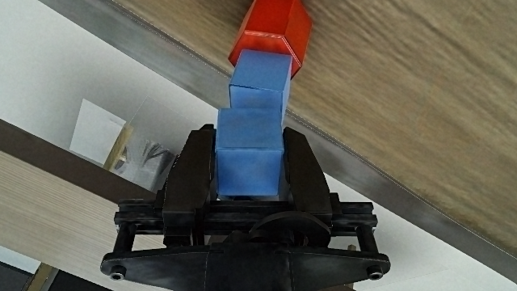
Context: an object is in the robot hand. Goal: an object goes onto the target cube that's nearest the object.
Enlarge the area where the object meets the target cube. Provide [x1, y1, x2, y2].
[180, 40, 340, 200]
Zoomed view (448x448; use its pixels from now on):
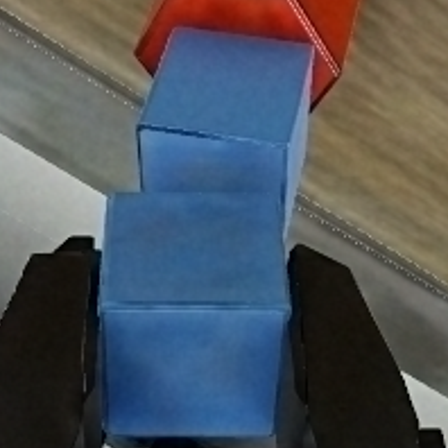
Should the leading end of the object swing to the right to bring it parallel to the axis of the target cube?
Yes
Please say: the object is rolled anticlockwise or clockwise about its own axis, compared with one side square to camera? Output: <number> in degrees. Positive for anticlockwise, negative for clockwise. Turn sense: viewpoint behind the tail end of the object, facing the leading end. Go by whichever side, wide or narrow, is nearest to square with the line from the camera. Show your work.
Across its leading end, its midline runs from [108, 259] to [273, 260]
Square to the camera, that would run from [108, 261] to [273, 259]
So it's rolled about 2° clockwise
Answer: -2
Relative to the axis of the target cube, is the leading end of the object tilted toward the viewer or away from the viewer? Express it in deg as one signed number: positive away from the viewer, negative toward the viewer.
13
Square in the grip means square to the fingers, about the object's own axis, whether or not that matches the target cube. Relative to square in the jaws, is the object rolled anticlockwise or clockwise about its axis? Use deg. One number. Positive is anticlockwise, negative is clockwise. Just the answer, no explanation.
1
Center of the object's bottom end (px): [191, 260]
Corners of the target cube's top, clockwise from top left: [133, 122], [290, 146], [282, 258], [142, 235]
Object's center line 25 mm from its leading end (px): [192, 357]
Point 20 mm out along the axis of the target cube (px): [186, 274]
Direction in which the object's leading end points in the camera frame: [-0.03, -0.65, 0.76]
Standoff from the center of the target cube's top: 16.3 mm
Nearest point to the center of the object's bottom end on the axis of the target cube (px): [191, 258]
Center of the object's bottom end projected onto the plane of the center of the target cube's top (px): [211, 195]
